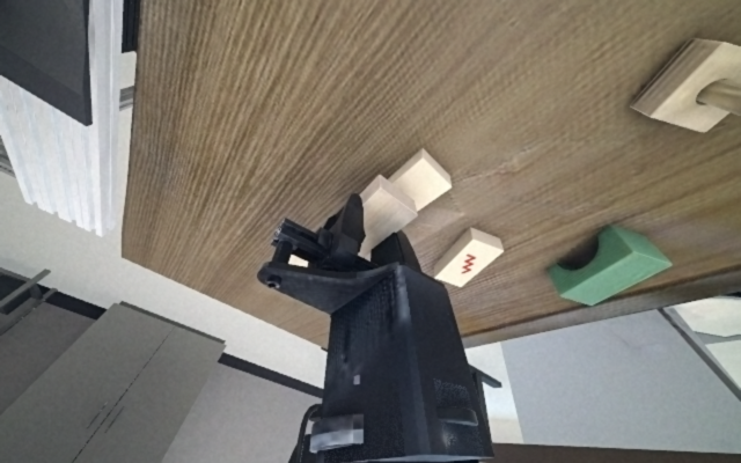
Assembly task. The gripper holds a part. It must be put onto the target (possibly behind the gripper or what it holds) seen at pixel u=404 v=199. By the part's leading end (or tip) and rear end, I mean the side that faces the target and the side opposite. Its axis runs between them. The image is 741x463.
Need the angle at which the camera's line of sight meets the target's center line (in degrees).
36°

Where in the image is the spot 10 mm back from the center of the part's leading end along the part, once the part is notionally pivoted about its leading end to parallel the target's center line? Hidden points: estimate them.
(363, 226)

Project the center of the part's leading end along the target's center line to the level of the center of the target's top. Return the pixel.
(370, 198)

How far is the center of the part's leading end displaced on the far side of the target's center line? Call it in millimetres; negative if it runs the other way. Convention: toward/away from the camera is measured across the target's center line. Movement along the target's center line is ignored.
3.3

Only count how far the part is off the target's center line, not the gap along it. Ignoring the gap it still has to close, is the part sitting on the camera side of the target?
No

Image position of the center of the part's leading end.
(366, 216)

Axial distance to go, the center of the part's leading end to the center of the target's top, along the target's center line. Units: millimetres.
21.2 mm

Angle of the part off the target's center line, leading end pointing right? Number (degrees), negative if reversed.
-9

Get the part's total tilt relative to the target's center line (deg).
9°
